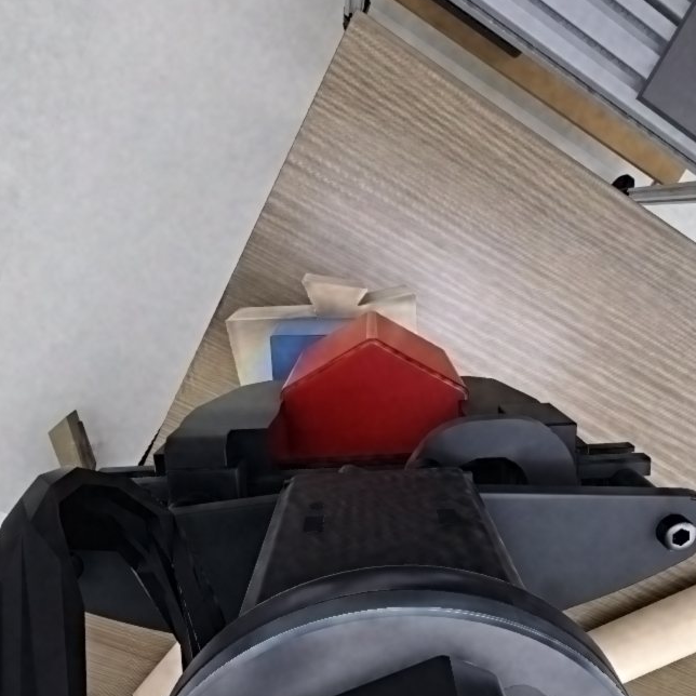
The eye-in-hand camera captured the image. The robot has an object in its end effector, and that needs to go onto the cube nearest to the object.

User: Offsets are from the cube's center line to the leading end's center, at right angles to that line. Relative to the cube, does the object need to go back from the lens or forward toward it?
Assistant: Forward toward the lens, 0.7 mm.
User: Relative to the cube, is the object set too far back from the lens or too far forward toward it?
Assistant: Too far back from the lens, 0.7 mm.
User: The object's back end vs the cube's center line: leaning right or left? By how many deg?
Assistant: 3.3° left
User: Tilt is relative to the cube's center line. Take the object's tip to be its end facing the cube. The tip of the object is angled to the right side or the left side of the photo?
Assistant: It is angled to the right side.
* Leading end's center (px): x=373, y=390
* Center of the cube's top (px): x=326, y=388
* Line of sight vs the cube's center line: 15.8°
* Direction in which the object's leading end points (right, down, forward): [-0.07, -0.30, 0.95]
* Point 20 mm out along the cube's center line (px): x=326, y=409
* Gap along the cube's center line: 0.39 cm
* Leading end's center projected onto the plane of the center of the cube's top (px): x=372, y=386
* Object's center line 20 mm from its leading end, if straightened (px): x=378, y=412
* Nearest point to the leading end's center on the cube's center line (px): x=326, y=392
